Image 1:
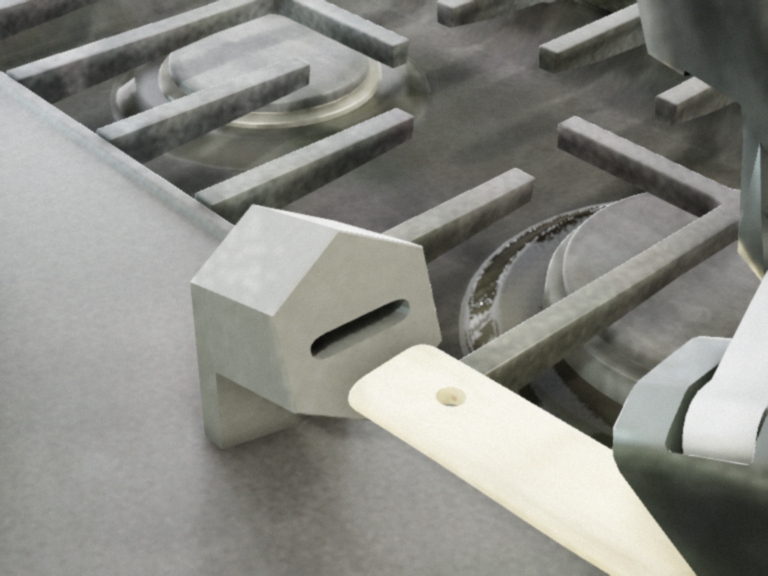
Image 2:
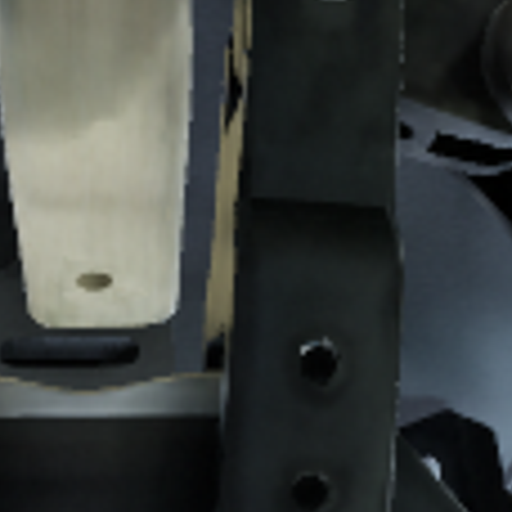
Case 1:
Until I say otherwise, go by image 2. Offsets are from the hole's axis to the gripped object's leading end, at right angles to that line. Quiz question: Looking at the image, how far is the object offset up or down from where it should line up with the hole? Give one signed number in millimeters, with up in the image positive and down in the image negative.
+5.2 mm
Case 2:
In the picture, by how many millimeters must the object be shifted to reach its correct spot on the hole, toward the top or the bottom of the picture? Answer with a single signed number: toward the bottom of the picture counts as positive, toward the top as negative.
+5.2 mm
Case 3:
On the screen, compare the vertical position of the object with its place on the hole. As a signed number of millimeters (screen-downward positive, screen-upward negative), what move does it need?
+5.2 mm
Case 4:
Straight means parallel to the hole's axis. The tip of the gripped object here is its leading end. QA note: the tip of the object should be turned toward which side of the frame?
Left
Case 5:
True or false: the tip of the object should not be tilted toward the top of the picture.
False
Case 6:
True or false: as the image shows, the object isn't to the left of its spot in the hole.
True
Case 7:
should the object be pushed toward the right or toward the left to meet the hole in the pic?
toward the left
